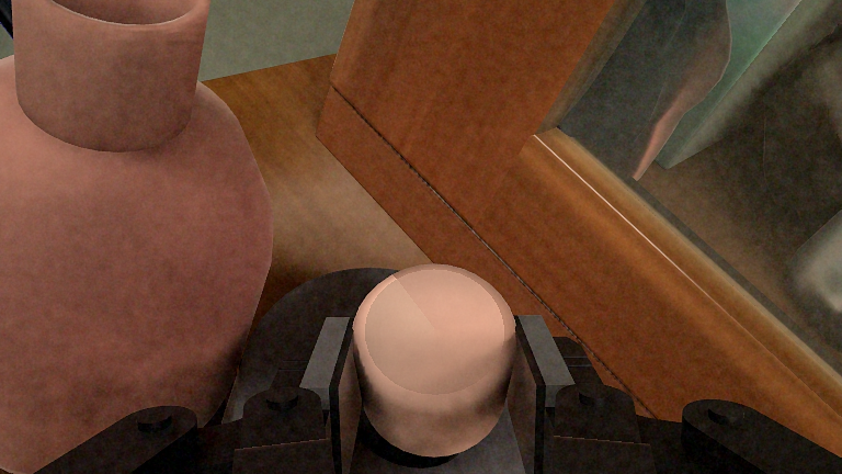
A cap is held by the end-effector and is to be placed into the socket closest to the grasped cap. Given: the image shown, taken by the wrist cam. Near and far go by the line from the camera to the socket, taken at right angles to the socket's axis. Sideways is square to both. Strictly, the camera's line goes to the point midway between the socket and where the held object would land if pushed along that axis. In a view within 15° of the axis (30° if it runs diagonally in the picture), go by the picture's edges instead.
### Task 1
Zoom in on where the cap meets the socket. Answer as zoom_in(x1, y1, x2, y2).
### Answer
zoom_in(290, 194, 570, 474)
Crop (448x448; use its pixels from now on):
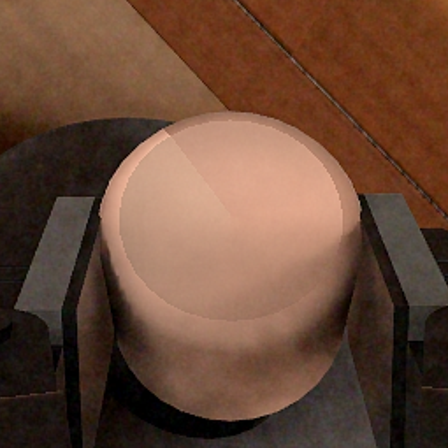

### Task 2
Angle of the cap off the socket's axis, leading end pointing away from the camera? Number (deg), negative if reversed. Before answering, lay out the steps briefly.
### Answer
Leading end at (228, 304)
20 mm back along its center line: (230, 242)
If it were straight, that would be at (282, 226)
The difference has a component of 35.4 px toward the camera
At about 5.76 px/mm, that's 35.4 / 5.76 = 6.1 mm
Its back end leans asin(6.1 / 20) = 18° that way, so its leading end points away from the camera
Answer: 18

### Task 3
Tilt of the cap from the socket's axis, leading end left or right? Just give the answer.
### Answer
right
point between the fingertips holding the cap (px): (230, 281)
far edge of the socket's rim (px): (241, 253)
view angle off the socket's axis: 36°
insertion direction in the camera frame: [-0.34, 0.65, 0.68]
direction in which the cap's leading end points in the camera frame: [0.01, 0.57, 0.82]
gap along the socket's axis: 8.3 mm
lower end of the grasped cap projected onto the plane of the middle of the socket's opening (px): (209, 332)
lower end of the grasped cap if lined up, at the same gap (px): (209, 298)
